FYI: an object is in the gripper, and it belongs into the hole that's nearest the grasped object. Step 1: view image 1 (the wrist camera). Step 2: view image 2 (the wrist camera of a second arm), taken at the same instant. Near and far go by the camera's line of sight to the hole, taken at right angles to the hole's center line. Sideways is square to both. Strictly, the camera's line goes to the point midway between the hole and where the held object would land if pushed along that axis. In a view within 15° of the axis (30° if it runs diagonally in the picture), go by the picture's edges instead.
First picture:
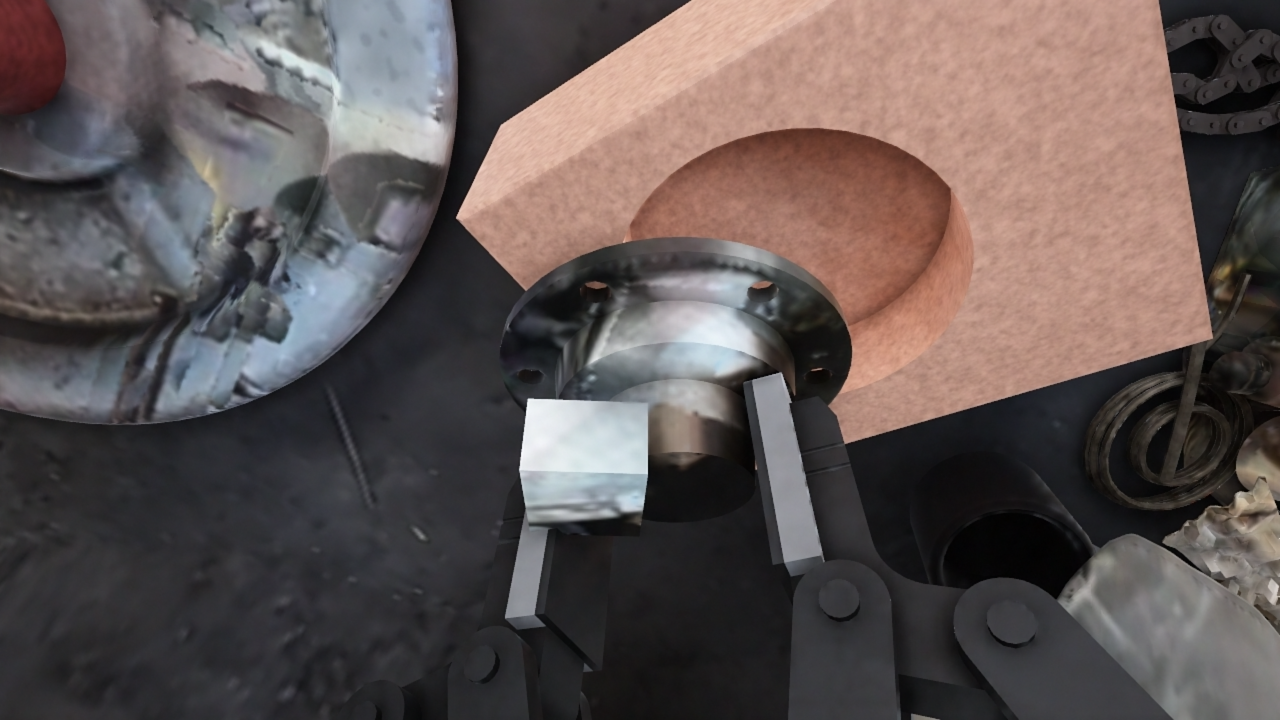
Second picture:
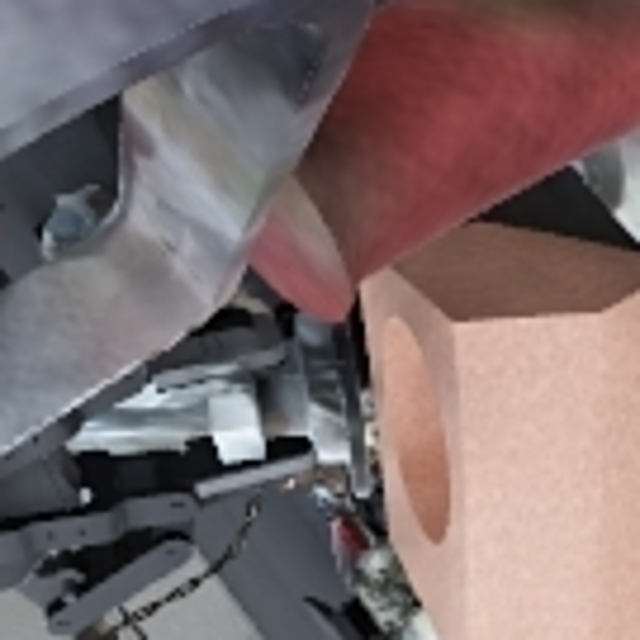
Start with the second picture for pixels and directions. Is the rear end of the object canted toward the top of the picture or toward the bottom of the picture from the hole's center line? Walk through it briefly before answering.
Leading end at [354, 382]
30 mm back along its center line: [253, 392]
If it were straight, that would be at [254, 397]
The difference has a component of 5.3 px toward the top of the picture
At about 3.29 px/mm, that's 5.3 / 3.29 = 1.6 mm
Its rear end leans asin(1.6 / 30) = 3° that way, so its leading end points toward the bottom of the picture
Answer: up
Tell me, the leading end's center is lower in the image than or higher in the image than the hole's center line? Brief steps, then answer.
Leading end at [354, 382], hole at [414, 430]
Gap along the axis ≈ 18.7 mm
Pushed straight in, it lands at [416, 374]
Its miss has a component of 56.0 px toward the top of the picture
Scale that way ≈ 3.21 px/mm
Offset = 56.0 / 3.21 = 17.4 mm
Answer: higher
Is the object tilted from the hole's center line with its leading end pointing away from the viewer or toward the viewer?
toward
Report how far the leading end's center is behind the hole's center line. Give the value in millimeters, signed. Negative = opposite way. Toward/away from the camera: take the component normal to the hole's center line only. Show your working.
The second picture: leading end at [354, 382], hole at [414, 430]
The first picture: leading end at [673, 359], hole at [788, 287]
Let g be the gap along the axis, d the offset away from the second picture's camera, and s the offset downward in the second picture
s ≈ -17.4 mm
In the second picture it looks 14.5 mm out along the axis: 0.98 g + 0.22 d + 0.01 s = 14.5
In the first picture it looks -24.0 mm across the axis (right is positive): 0.71 d + 0.7 s = -24.0
Solving: g = 18.7 mm, d = -16.6 mm
Answer: -16.6
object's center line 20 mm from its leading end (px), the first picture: [676, 444]
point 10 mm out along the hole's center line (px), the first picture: [790, 319]
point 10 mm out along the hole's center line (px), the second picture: [383, 434]
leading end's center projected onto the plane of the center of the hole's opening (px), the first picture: [679, 300]
